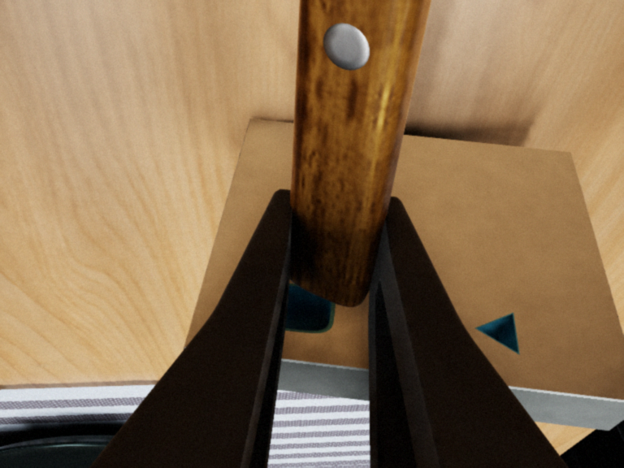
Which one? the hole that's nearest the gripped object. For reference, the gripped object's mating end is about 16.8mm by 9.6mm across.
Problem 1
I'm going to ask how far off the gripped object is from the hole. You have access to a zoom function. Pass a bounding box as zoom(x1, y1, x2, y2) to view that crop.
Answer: zoom(160, 0, 510, 350)
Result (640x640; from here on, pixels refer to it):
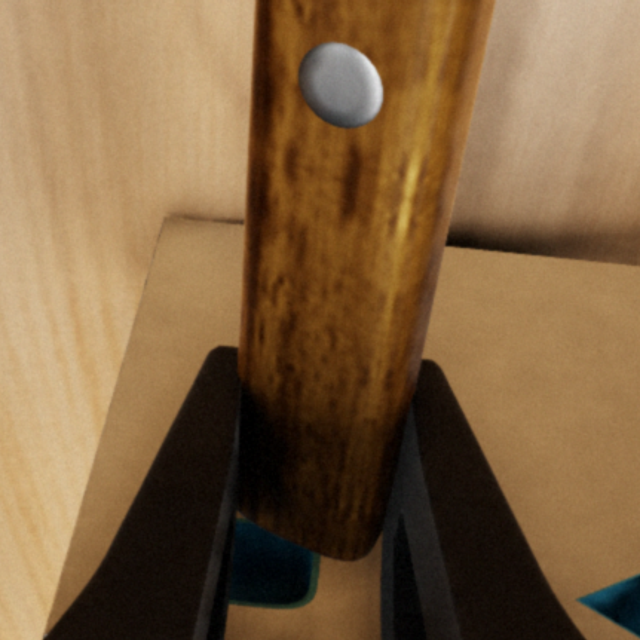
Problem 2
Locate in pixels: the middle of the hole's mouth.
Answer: (237, 560)
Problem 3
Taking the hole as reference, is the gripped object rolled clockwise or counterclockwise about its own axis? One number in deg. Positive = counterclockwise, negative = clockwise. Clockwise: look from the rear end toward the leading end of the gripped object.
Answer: -20
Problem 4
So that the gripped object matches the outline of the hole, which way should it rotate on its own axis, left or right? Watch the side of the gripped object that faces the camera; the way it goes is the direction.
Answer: Right
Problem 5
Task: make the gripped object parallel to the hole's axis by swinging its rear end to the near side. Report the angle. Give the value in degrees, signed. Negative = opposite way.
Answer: 0
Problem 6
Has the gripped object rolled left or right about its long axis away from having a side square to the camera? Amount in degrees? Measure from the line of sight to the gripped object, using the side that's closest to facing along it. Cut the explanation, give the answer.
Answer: 19 degrees left
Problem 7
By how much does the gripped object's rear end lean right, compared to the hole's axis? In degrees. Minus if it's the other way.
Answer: 0
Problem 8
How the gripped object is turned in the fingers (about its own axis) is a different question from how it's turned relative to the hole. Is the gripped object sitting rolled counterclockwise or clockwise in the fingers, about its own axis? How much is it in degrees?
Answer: 24 degrees clockwise
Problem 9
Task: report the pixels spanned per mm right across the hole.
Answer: 8.2
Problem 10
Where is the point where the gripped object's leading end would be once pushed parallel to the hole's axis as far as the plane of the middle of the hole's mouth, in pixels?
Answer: (302, 570)
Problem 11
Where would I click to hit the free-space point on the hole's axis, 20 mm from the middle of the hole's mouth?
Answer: (238, 460)
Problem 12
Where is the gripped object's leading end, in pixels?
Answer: (308, 521)
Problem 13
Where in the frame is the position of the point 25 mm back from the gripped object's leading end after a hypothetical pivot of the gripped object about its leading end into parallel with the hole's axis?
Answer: (325, 371)
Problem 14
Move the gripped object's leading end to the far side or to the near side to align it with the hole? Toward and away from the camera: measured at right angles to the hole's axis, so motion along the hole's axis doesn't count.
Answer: Far side
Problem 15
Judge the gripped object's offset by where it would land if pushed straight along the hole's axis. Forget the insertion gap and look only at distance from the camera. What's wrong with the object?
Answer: Too close to the camera.
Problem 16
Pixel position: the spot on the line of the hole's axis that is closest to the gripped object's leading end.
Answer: (238, 510)
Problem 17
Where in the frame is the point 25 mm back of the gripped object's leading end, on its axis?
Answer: (327, 370)
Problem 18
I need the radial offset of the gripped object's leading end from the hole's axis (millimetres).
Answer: 8.0
